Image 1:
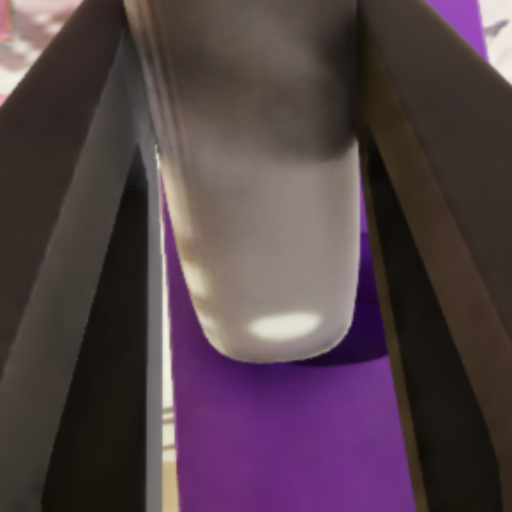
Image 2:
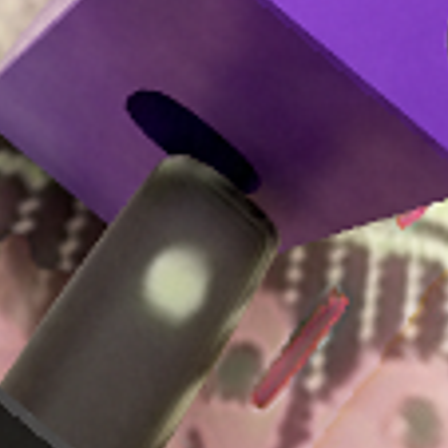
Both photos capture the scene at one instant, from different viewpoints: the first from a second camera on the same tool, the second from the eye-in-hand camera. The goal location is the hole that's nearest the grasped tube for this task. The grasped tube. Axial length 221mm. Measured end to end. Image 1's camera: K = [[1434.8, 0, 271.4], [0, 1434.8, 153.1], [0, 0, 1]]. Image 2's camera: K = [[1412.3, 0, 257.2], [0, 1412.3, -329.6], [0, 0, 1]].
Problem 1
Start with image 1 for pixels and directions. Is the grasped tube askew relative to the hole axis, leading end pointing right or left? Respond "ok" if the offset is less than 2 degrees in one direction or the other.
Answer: ok
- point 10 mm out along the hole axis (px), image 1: (332, 268)
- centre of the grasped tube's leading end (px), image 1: (276, 304)
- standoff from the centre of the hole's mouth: 0.0032 m
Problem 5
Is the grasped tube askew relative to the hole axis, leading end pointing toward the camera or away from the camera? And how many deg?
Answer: toward, 1 degree
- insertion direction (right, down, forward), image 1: [0.05, 0.44, 0.90]
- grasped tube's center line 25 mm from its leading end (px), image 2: (108, 373)
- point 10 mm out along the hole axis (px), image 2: (148, 208)
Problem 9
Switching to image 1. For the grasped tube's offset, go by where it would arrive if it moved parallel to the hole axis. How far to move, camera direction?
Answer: 1.5 mm away from the camera.
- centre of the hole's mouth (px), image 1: (332, 297)
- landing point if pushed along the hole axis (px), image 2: (235, 176)
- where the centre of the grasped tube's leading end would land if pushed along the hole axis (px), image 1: (277, 313)
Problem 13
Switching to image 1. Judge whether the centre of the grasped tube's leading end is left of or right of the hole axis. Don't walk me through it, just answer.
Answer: left
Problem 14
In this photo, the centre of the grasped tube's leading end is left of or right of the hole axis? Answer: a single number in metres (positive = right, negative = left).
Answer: -0.0069
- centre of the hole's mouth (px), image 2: (191, 143)
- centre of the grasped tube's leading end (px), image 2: (222, 197)
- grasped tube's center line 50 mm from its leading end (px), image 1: (253, 106)
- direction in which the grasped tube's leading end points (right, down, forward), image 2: [0.53, -0.62, 0.58]
